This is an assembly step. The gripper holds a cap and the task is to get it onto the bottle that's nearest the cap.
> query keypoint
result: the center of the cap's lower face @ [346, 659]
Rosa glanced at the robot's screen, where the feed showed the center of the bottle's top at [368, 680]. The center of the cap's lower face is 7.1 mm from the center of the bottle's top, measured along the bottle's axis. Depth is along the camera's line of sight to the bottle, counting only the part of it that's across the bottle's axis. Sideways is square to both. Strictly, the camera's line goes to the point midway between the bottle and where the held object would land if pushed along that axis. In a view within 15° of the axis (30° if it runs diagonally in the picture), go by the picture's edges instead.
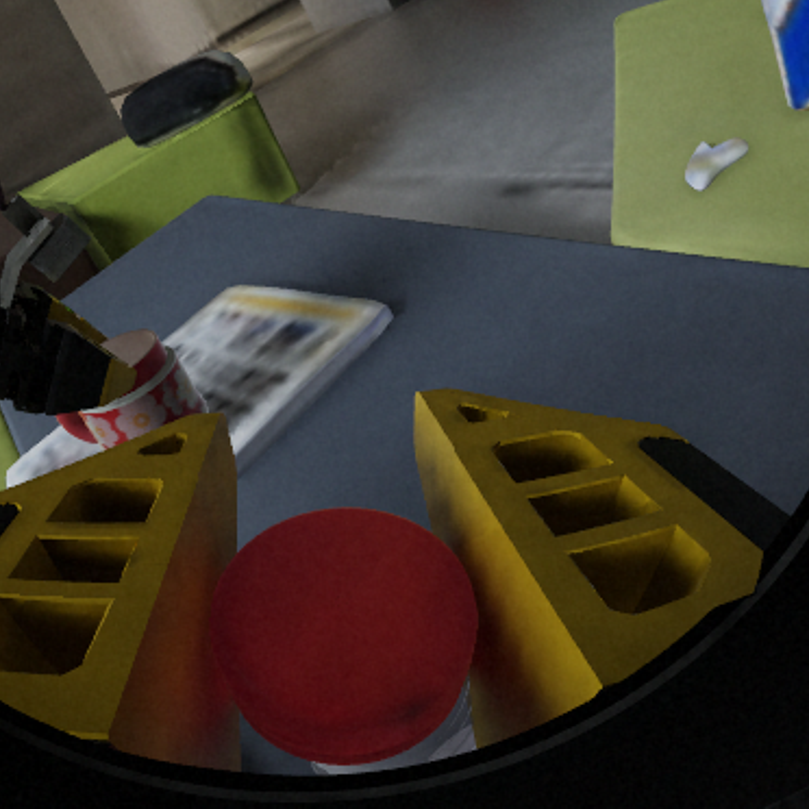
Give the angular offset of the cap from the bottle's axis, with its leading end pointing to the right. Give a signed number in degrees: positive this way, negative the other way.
-15
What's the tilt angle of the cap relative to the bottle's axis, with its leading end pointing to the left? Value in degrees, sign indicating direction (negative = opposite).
15
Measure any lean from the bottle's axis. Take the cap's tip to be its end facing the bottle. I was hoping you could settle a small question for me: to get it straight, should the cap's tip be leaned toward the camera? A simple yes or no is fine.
Yes
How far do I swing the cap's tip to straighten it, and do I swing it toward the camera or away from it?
18°, toward the camera
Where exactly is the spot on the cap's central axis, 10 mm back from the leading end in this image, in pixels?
[343, 628]
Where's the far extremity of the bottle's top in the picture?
[316, 628]
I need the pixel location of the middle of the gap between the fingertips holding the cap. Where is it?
[322, 430]
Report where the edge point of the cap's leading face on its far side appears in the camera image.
[283, 582]
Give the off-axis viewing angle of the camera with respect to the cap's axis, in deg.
24°
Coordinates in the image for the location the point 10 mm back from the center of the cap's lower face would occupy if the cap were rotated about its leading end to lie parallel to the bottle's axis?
[312, 625]
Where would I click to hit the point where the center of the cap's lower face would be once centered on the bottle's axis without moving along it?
[347, 659]
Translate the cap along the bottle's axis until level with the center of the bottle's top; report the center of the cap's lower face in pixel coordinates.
[368, 680]
